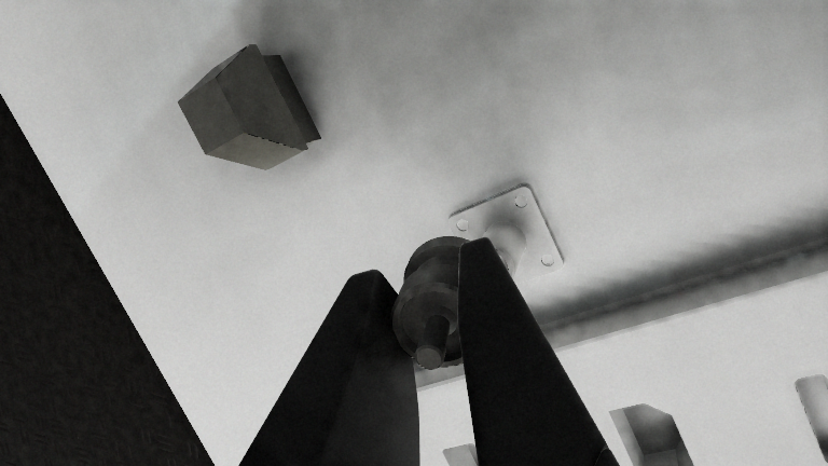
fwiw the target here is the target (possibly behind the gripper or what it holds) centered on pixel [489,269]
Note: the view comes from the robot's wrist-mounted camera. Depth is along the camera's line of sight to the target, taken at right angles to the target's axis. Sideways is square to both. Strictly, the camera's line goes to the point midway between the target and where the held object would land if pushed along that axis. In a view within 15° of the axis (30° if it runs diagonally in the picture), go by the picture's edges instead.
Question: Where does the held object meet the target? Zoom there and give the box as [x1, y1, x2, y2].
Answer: [340, 170, 550, 380]
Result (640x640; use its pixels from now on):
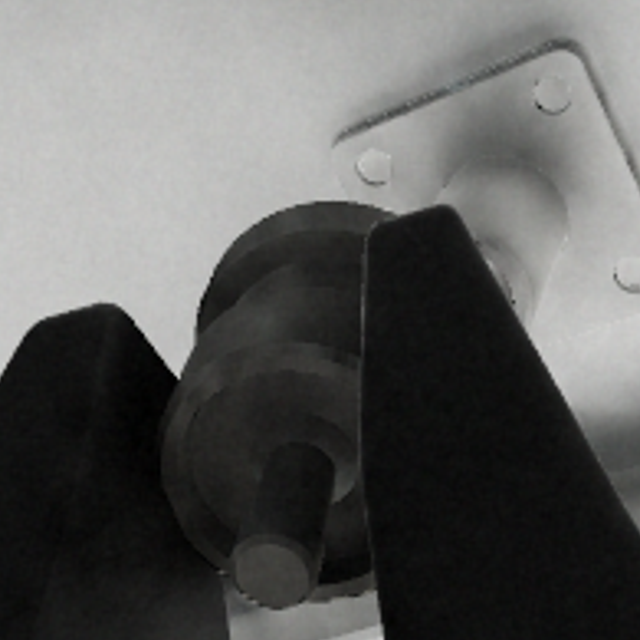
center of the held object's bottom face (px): (341, 325)
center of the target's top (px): (457, 303)
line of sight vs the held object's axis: 28 degrees
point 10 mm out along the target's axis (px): (419, 372)
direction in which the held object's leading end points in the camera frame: [0.19, -0.38, 0.90]
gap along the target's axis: 7.3 mm
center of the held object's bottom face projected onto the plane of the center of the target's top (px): (374, 278)
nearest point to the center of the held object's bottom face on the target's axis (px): (430, 352)
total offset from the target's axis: 4.8 mm
